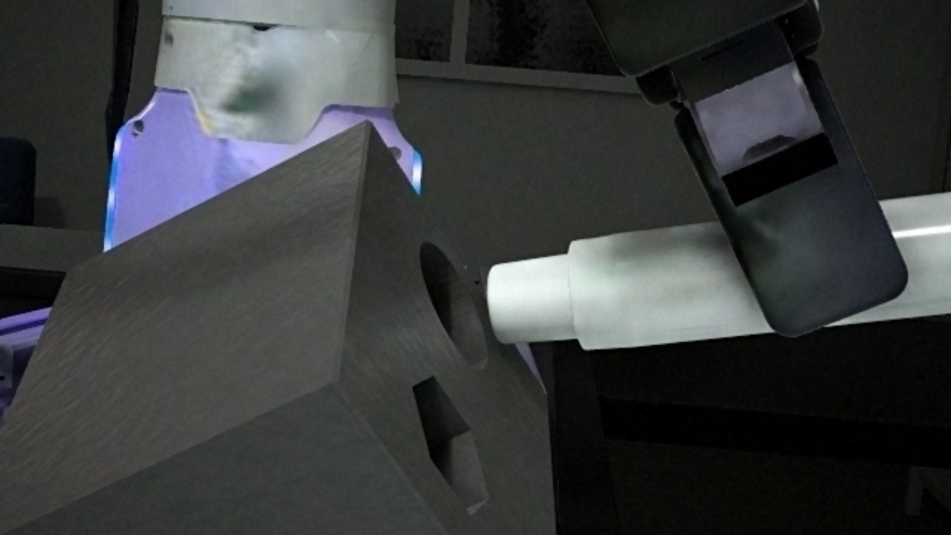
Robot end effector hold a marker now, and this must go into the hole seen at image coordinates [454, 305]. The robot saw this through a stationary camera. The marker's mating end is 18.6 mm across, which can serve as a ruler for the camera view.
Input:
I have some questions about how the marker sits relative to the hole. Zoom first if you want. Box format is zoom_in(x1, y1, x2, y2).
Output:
zoom_in(290, 0, 760, 470)
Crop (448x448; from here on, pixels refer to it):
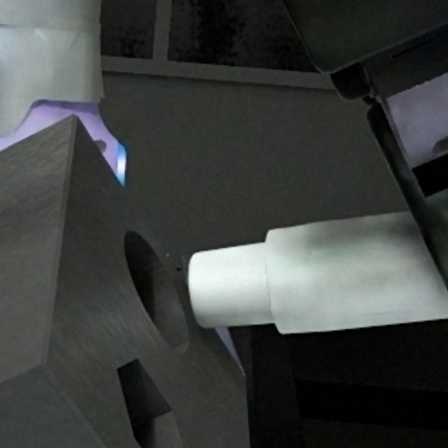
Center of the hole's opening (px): [157, 291]
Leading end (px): [196, 290]
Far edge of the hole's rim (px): [172, 284]
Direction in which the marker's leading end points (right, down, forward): [-0.97, 0.12, 0.23]
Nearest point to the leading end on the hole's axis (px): [168, 285]
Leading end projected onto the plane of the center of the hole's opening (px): [185, 296]
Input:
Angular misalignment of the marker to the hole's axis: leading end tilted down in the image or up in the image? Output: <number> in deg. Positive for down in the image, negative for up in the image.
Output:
-17.7
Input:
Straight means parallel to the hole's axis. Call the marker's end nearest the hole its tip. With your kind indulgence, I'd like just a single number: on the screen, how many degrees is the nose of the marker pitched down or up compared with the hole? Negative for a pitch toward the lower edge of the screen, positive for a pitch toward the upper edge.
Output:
+17.7°
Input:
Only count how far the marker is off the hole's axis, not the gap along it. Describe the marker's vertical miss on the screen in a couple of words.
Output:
Too far down
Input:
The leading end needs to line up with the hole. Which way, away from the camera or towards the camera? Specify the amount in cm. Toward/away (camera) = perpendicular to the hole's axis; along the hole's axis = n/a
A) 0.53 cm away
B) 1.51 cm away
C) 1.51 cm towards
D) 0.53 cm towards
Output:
C
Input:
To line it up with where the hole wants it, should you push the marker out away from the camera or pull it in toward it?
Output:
Pull in
